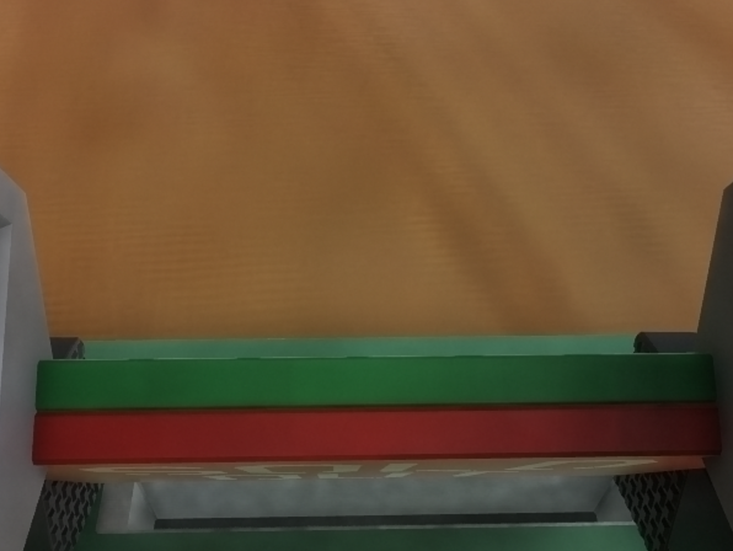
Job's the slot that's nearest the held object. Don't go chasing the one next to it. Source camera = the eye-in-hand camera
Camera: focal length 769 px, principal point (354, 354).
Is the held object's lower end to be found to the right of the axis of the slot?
no
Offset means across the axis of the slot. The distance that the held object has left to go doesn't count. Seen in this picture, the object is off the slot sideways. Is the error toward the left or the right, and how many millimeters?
Toward the left, 3 mm
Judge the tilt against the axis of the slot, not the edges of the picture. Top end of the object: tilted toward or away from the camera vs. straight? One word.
toward
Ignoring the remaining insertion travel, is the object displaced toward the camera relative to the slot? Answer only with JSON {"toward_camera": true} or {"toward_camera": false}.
{"toward_camera": false}
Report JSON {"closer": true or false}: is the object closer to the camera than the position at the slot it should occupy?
{"closer": false}
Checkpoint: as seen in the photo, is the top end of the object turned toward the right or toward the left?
right
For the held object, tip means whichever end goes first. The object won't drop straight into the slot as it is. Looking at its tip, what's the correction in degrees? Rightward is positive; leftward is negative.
+2°
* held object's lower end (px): (358, 451)
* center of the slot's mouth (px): (381, 499)
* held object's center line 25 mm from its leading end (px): (367, 432)
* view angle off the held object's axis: 4°
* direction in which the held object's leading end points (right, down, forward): [-0.02, 0.19, 0.98]
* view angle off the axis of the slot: 26°
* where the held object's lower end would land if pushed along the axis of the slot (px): (357, 485)
